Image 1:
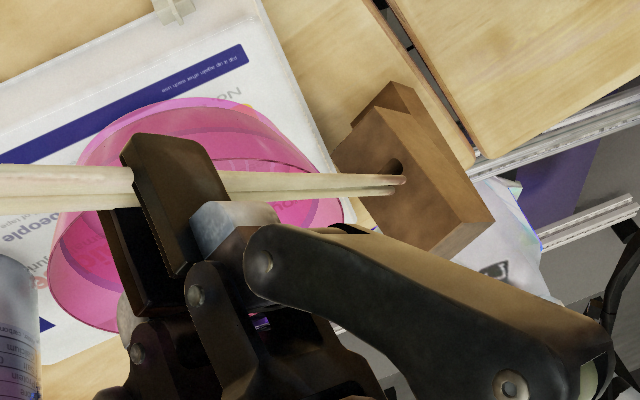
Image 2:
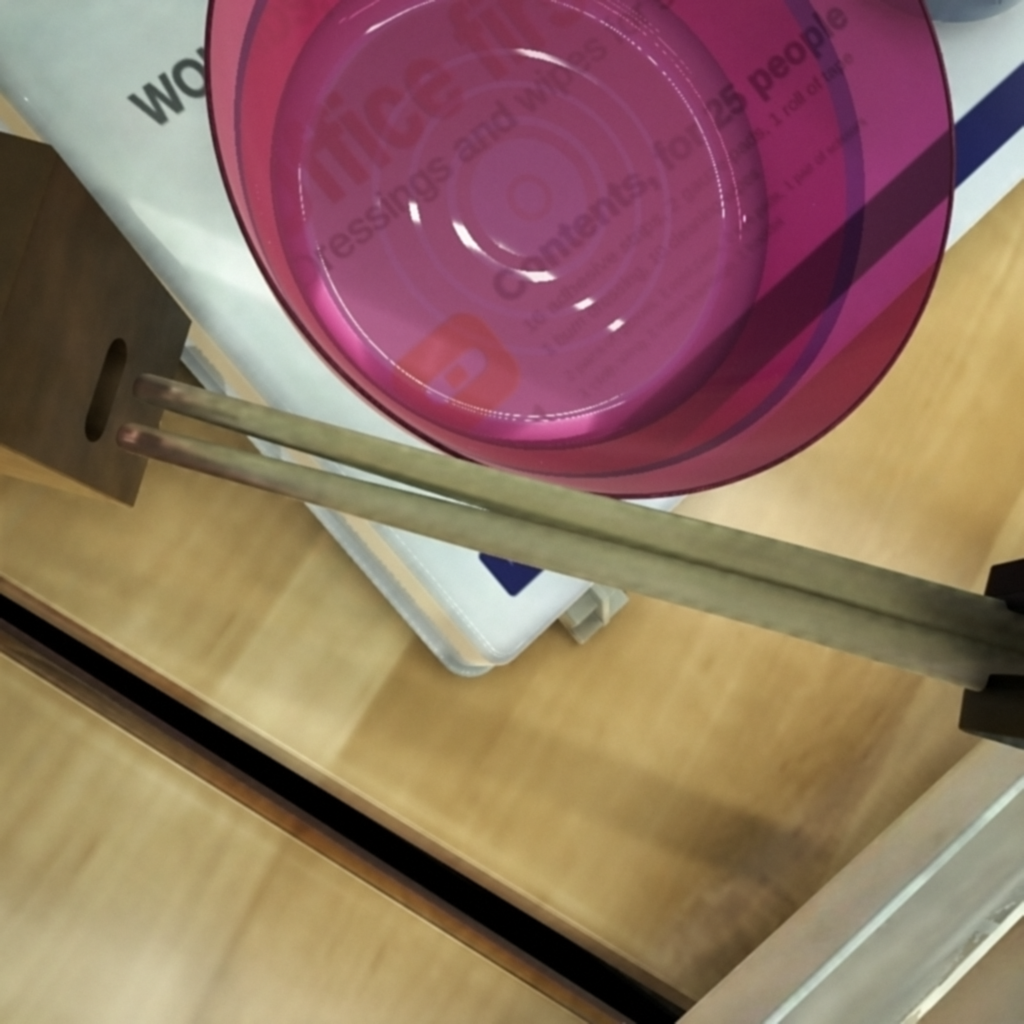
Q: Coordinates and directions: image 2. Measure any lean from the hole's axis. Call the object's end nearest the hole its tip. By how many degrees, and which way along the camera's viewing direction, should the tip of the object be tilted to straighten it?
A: 3° toward the camera
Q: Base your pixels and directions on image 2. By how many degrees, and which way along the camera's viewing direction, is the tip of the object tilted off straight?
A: 3° away from the camera
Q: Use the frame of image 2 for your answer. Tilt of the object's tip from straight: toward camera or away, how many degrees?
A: Away, 3°
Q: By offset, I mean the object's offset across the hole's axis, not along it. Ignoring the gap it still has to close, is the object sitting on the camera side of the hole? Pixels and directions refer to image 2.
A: Yes
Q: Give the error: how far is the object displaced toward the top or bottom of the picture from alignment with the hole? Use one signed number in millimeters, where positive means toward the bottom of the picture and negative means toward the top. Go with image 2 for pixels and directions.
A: +2 mm
